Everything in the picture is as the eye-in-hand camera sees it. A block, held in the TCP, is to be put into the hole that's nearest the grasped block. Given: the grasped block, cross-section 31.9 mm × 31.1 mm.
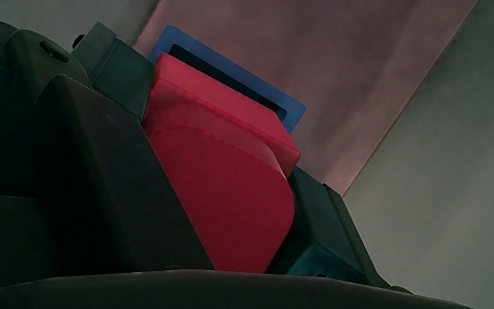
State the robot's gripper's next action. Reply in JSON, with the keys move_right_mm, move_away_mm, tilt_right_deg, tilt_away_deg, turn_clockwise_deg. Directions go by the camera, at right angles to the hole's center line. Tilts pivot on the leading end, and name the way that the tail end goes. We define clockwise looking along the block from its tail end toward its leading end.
{"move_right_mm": 1.4, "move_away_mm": -0.7, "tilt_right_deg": -6, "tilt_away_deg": 6, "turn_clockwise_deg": 2}
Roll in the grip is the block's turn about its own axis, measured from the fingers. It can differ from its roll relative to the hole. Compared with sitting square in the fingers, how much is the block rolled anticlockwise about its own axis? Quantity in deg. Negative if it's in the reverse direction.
7
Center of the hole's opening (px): x=196, y=133
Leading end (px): x=187, y=140
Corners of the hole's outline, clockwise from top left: x=173, y=42, x=288, y=111, x=218, y=219, x=106, y=154
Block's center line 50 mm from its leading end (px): x=193, y=207
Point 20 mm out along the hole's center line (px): x=187, y=159
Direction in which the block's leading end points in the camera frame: [-0.07, -0.20, 0.98]
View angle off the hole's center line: 18°
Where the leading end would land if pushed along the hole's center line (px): x=190, y=134
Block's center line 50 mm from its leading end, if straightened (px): x=156, y=223
